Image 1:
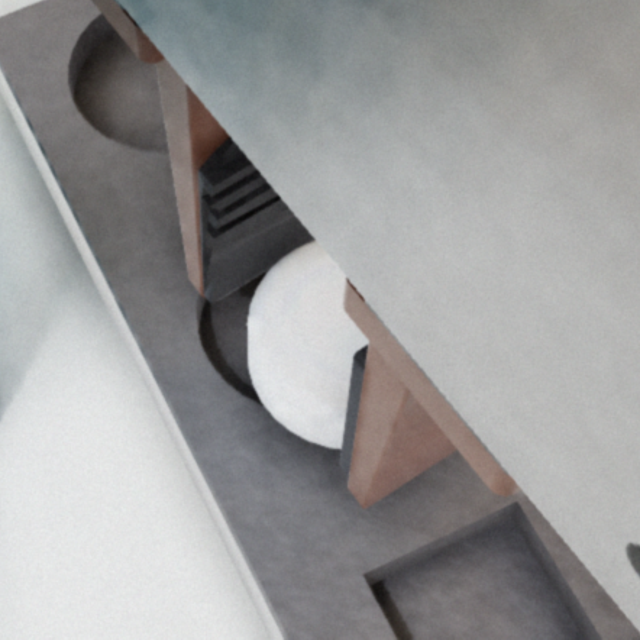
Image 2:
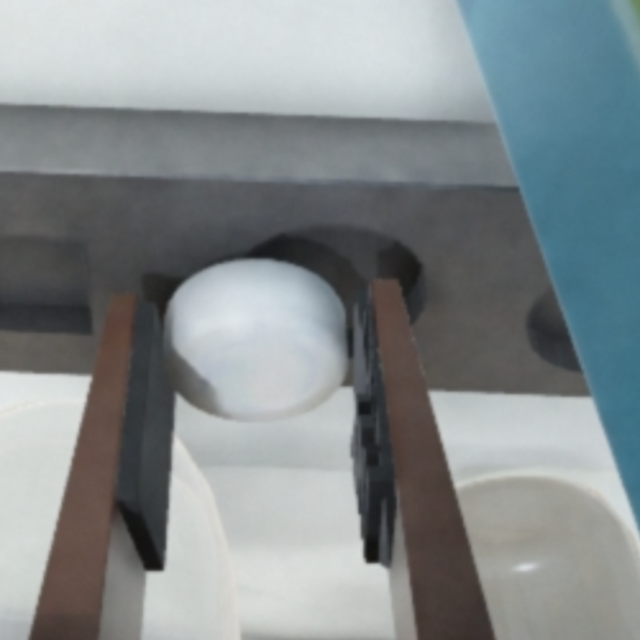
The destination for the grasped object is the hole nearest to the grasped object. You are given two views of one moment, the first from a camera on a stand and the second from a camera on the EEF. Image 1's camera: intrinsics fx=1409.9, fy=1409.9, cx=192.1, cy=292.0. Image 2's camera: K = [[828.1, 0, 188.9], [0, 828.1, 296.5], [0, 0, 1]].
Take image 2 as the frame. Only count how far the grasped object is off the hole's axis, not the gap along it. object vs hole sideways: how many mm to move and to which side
12 mm, right

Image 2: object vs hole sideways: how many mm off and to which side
12 mm, left

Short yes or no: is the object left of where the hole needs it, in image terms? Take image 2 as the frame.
Yes
